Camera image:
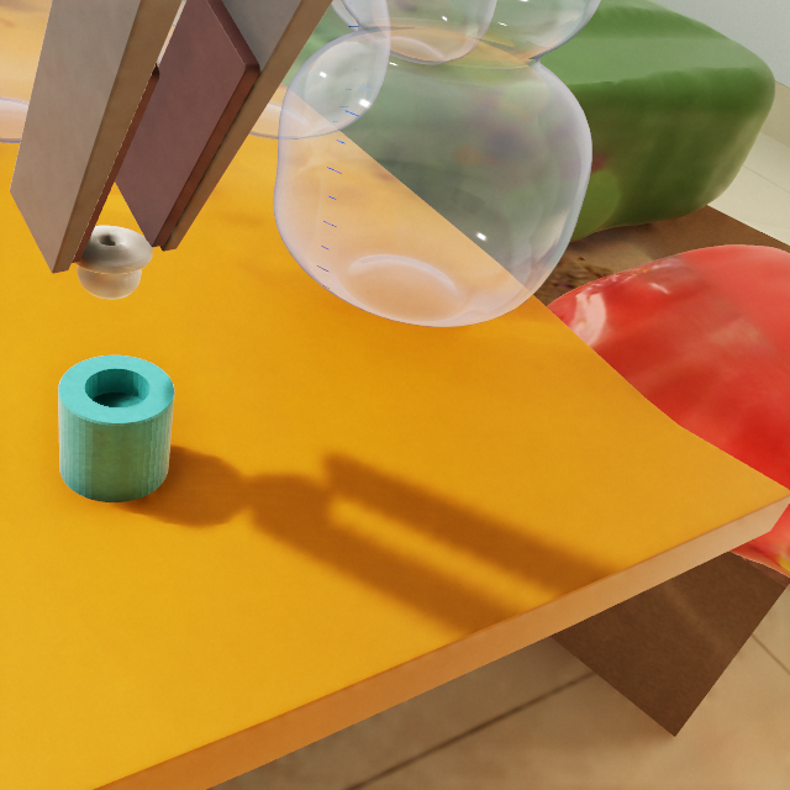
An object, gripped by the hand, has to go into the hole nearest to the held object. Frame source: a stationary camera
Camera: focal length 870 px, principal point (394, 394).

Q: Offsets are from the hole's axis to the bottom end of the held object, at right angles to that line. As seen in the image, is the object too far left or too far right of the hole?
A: Too far left

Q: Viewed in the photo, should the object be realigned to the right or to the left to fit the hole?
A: Right

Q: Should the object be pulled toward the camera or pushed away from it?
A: pulled

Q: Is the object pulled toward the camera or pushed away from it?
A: pushed

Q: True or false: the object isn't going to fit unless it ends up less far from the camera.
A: True
